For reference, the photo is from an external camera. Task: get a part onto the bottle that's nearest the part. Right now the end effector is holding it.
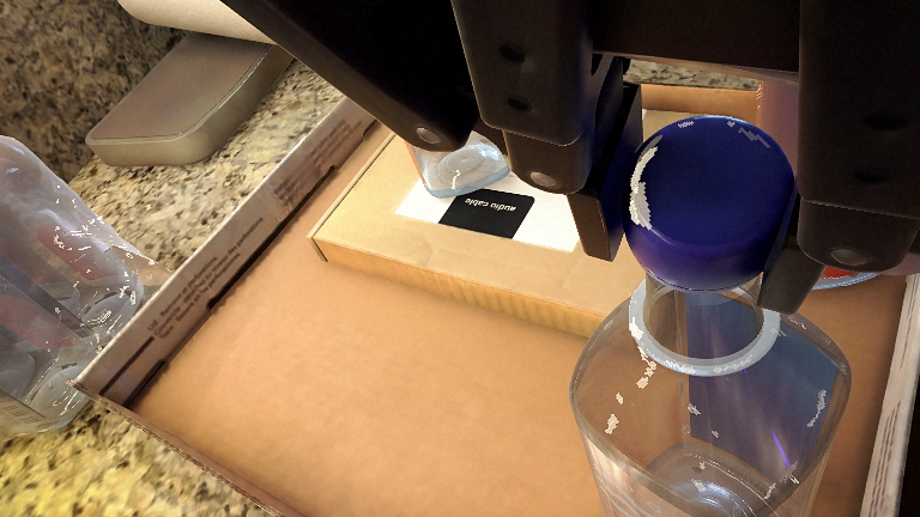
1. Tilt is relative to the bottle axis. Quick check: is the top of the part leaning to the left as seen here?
No.

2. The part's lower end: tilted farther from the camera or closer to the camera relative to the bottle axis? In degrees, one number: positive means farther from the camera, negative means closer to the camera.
21

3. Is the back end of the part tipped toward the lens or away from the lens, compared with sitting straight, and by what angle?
Toward the lens, 21°

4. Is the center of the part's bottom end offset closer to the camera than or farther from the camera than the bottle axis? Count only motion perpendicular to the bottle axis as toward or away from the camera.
farther

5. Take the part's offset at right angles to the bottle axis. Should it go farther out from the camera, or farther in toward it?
Farther in toward the camera, 2 mm.
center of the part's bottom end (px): x=701, y=227
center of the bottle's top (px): x=700, y=262
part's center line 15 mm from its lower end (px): x=704, y=196
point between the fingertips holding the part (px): x=694, y=242
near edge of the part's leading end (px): x=700, y=296
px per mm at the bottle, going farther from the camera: 3.6
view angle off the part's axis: 22°
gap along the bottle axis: 9 mm
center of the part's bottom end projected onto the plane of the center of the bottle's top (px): x=701, y=255
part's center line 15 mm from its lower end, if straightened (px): x=700, y=173
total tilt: 21°
